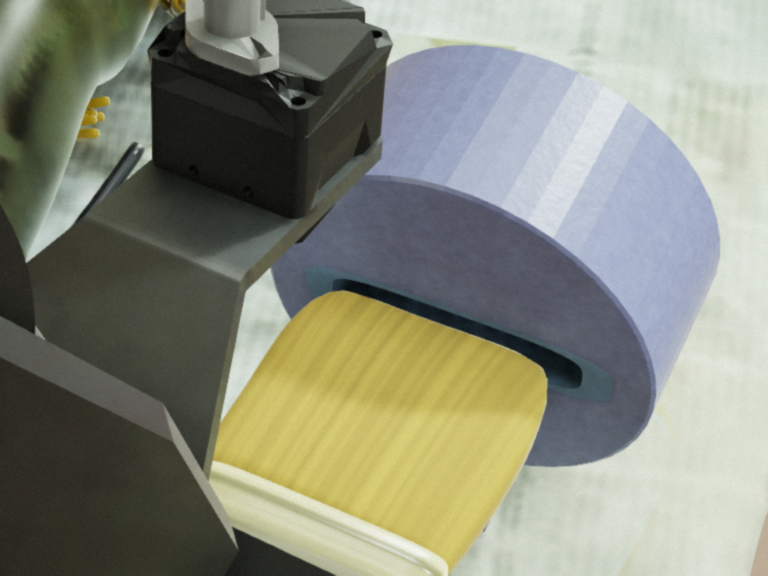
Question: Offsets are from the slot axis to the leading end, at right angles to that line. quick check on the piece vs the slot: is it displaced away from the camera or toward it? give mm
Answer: toward the camera, 4.8 mm
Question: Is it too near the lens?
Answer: Yes
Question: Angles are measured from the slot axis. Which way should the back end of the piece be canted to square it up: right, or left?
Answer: It should be canted right.
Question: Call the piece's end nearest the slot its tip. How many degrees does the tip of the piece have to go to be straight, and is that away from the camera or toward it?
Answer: 7°, toward the camera
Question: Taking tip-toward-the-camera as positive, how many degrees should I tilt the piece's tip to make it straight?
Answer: 7 degrees
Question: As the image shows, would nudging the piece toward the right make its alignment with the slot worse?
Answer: No
